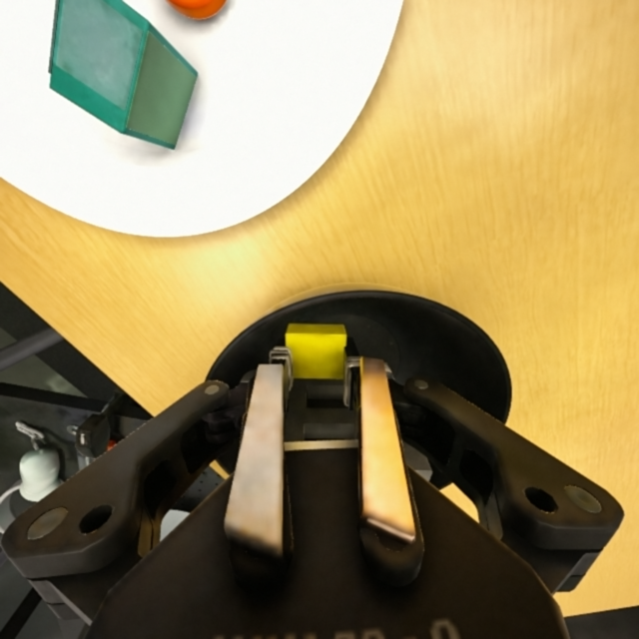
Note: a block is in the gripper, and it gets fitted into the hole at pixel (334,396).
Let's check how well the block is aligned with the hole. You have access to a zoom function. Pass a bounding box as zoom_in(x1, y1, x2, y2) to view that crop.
zoom_in(210, 270, 410, 470)
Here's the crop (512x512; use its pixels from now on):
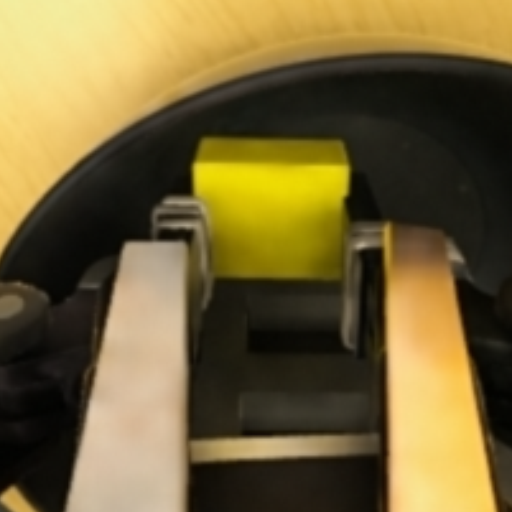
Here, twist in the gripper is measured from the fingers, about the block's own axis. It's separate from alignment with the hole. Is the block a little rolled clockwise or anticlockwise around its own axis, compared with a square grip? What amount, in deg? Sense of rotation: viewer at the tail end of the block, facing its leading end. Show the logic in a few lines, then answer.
Across its leading end, its midline runs from (201, 259) to (341, 261)
Square in the fingers, that would run from (201, 260) to (341, 260)
So it's rolled about 2° clockwise
Final answer: 2° clockwise
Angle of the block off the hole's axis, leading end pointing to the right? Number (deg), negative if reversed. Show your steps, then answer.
Leading end at (271, 260)
20 mm back along its center line: (272, 183)
If it were straight, that would be at (273, 188)
The difference has a component of 0.7 px to the left
At about 4.53 px/mm, that's 0.7 / 4.53 = 0.2 mm
Its tail end leans asin(0.2 / 20) = 1° that way, so its leading end points to the right
Final answer: 1
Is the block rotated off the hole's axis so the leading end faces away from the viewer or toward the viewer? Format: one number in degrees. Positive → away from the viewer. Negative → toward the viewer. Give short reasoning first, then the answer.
If it were straight, the block would be seen about 51° from end-on
It's seen about 57° from end-on
Its tail end leans 57 - 51 = 6° away from the viewer, so its leading end points toward the viewer
Final answer: -6
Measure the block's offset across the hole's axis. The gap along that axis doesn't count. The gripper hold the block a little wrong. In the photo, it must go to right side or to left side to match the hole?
Right side
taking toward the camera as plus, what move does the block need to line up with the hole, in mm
-4.2 mm
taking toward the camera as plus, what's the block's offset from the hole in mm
+4.2 mm
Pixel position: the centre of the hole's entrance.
(319, 322)
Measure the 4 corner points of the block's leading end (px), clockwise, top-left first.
(205, 241), (338, 244), (344, 280), (197, 278)
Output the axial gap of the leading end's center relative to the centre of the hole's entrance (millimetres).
22.6
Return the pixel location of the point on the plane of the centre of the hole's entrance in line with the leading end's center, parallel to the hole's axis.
(269, 332)
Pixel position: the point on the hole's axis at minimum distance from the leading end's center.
(324, 252)
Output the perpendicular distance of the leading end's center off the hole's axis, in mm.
13.1
